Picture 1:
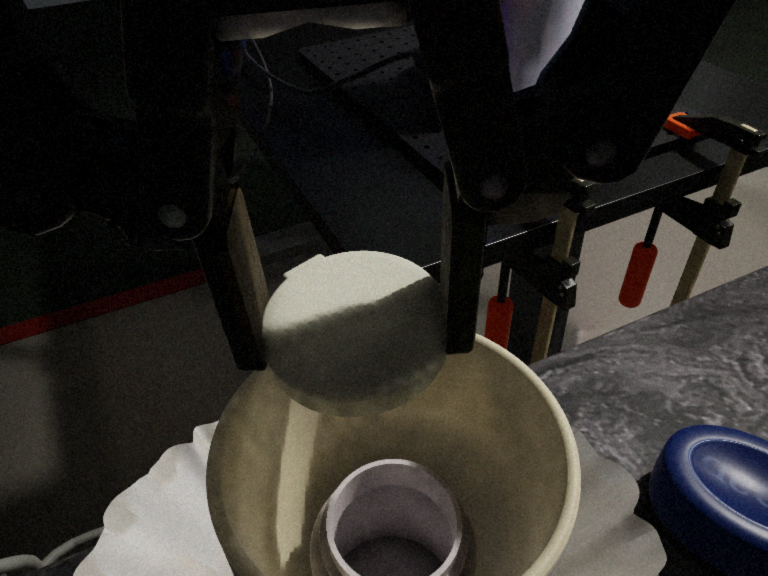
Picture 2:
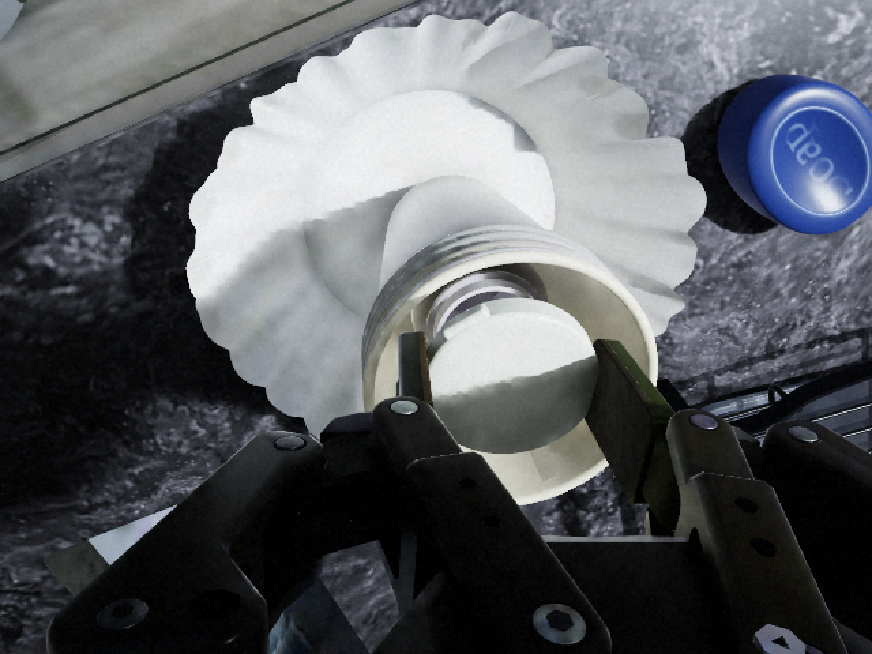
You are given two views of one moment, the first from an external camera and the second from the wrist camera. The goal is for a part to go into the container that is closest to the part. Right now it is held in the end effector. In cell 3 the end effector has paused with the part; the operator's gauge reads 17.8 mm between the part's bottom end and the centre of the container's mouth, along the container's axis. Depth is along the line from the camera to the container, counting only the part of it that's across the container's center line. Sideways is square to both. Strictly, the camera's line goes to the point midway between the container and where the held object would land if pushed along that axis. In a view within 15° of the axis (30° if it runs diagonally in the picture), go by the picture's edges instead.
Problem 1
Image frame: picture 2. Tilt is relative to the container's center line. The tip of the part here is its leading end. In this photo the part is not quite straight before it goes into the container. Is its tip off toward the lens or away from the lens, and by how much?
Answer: Toward the lens, 5.7°

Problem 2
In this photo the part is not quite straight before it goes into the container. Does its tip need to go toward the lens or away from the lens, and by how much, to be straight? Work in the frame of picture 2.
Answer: Away from the lens, 5.7°

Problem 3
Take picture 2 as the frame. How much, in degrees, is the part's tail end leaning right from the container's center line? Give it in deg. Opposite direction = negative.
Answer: -5.2

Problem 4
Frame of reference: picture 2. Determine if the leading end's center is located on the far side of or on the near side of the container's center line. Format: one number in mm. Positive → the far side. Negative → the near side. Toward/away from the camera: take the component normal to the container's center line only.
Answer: -18.6

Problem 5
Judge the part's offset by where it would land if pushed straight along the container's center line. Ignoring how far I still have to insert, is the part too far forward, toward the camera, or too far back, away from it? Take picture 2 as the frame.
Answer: It's too far forward.

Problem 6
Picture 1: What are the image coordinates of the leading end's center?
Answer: [357, 336]

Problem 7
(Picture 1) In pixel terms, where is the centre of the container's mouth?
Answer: [392, 441]

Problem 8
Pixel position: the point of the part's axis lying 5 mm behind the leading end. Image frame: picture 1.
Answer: [355, 323]

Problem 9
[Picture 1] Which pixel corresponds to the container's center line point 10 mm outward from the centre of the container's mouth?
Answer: [391, 415]

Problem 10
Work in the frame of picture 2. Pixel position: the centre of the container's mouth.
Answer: [514, 392]

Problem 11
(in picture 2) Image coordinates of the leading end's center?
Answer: [507, 371]

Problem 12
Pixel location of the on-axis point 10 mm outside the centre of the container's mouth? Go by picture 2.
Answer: [521, 411]

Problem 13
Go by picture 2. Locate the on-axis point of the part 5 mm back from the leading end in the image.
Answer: [510, 383]

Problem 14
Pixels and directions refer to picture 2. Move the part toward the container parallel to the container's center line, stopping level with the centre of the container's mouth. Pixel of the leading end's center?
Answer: [494, 338]

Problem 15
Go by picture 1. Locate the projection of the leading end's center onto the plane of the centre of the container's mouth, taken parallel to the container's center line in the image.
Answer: [362, 385]
